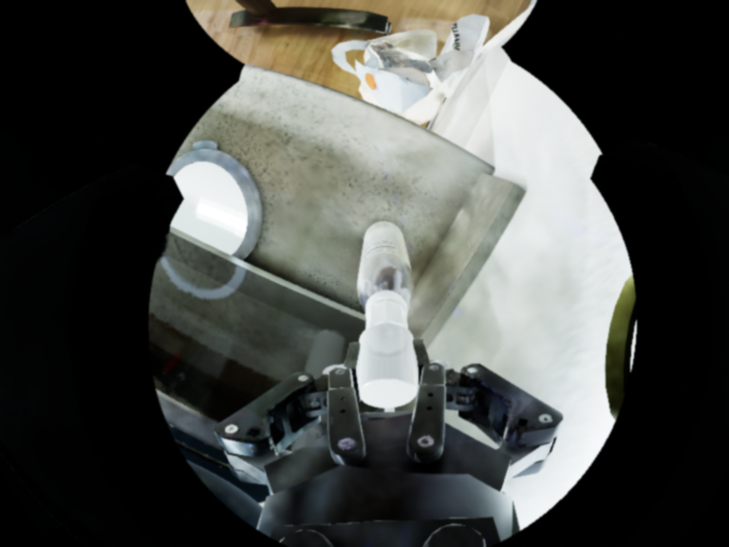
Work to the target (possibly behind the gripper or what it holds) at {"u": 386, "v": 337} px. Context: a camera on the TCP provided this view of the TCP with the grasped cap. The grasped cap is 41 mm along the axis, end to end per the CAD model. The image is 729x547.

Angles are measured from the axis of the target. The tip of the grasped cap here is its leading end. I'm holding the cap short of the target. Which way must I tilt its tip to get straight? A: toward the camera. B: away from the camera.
B

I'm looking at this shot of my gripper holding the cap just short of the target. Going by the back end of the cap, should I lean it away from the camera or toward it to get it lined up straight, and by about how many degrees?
Toward the camera, 10°

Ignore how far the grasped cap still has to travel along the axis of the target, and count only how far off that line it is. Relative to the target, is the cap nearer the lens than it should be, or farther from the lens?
Nearer

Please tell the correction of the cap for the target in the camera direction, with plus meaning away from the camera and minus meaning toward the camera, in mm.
+1.6 mm
